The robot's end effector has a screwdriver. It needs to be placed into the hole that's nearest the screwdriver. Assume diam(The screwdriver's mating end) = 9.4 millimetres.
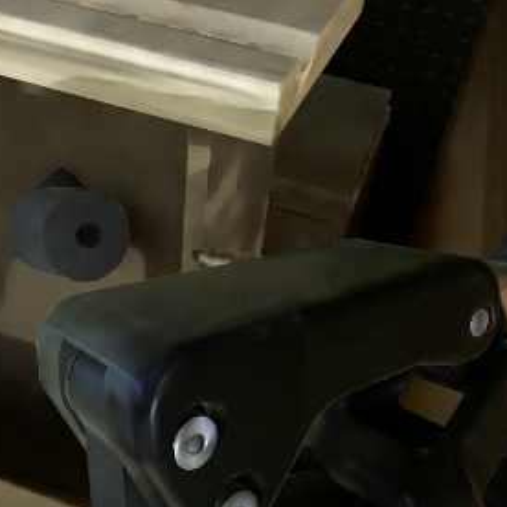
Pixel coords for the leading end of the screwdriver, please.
[192, 253]
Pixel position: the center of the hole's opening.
[88, 235]
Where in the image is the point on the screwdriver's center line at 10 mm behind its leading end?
[208, 257]
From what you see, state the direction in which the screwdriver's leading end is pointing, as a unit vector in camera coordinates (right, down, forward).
[-0.66, -0.13, 0.74]
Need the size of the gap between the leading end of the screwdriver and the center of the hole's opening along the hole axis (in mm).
96
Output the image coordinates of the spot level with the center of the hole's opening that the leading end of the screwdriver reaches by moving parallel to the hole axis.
[77, 233]
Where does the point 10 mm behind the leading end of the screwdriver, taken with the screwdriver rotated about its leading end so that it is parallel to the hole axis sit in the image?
[208, 255]
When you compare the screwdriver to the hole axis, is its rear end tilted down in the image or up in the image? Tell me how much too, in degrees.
3° down
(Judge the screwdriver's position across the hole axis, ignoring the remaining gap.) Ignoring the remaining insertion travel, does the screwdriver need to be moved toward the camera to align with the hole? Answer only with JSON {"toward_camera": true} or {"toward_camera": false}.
{"toward_camera": false}
